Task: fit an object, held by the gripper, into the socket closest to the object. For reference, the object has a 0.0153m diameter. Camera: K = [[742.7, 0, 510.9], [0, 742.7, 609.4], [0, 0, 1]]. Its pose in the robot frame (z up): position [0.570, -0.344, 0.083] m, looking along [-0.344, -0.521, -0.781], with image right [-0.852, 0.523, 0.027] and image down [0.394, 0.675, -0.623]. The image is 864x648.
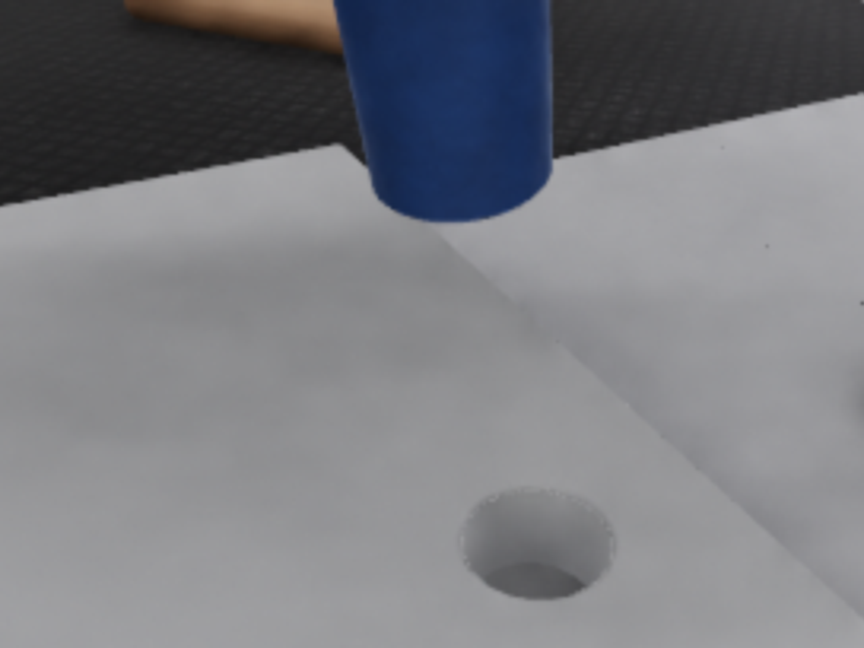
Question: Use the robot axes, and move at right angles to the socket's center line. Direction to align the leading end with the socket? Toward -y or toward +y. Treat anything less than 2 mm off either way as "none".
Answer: +y

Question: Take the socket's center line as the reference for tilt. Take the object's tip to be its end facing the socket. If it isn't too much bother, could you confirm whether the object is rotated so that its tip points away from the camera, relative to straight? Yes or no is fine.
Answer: Yes

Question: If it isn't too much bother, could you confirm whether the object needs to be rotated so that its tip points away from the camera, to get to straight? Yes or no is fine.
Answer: No

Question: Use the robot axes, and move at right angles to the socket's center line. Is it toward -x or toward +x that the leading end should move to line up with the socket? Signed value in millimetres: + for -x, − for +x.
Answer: 2.5

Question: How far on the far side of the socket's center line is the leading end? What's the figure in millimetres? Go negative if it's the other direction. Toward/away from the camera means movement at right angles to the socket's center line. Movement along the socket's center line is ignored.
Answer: 8.4

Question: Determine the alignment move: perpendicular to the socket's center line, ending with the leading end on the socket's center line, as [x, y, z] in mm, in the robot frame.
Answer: [-2.5, 11.5, 0.0]

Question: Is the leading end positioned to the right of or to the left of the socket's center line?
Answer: left

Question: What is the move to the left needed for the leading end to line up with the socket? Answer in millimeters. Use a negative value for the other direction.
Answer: -8.2

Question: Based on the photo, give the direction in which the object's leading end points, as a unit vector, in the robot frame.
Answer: [-0.12, -0.02, -0.99]
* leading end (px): [462, 177]
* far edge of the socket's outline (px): [536, 485]
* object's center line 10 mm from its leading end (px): [446, 36]
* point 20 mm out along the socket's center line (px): [548, 388]
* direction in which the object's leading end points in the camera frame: [0.06, 0.56, 0.83]
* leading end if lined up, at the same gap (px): [561, 226]
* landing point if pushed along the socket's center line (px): [469, 486]
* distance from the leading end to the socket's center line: 11.7 mm
